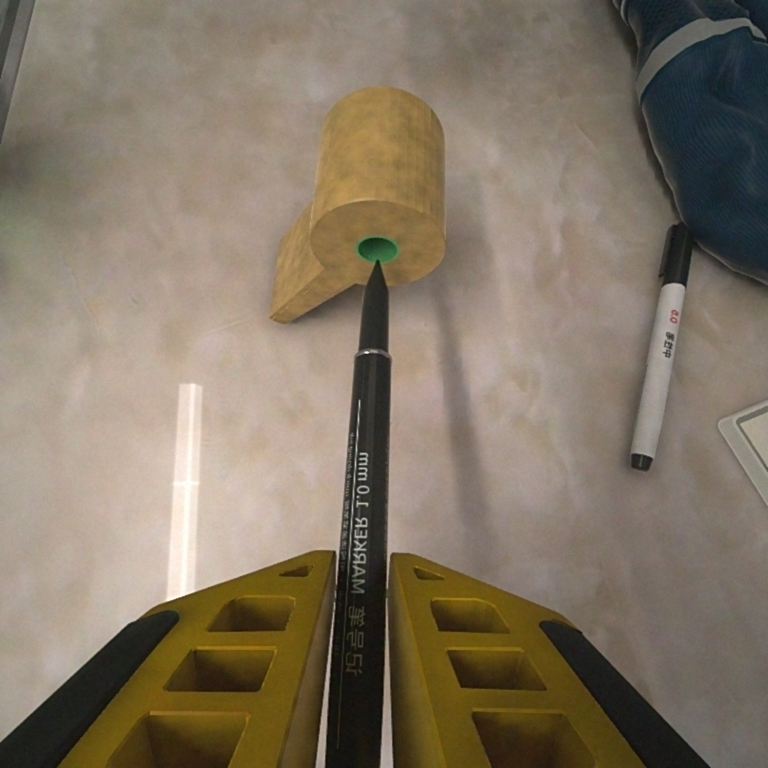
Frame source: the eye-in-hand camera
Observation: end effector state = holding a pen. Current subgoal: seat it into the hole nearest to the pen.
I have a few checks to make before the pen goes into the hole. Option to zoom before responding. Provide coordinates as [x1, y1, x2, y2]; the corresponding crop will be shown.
[310, 180, 460, 330]
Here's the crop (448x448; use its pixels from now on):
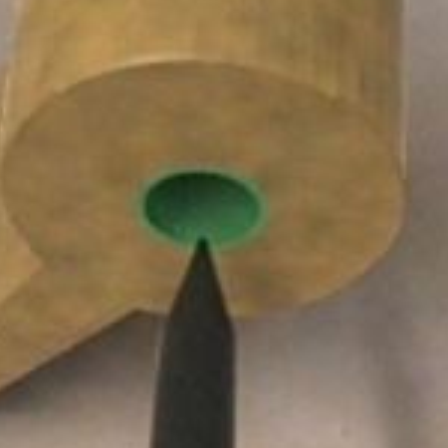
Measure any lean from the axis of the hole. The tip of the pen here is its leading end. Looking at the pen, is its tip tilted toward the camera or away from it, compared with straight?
away
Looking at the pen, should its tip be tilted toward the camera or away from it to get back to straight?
toward
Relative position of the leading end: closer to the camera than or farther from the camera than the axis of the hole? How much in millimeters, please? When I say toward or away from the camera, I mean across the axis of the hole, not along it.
1.5 mm closer
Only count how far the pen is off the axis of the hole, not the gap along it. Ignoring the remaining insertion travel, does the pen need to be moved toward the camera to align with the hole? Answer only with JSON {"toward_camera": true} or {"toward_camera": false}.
{"toward_camera": false}
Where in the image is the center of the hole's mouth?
[201, 209]
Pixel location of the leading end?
[203, 236]
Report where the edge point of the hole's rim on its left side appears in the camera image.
[142, 206]
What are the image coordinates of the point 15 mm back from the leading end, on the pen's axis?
[198, 336]
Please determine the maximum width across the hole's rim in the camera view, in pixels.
117
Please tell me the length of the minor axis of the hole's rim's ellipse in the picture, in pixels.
73
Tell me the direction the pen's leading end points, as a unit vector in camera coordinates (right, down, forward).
[0.03, -0.86, 0.50]
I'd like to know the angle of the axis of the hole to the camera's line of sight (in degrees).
53
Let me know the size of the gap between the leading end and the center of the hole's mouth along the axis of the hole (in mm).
4.6
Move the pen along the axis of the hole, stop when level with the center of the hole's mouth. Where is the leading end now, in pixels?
[204, 201]
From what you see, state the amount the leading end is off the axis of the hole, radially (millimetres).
1.6
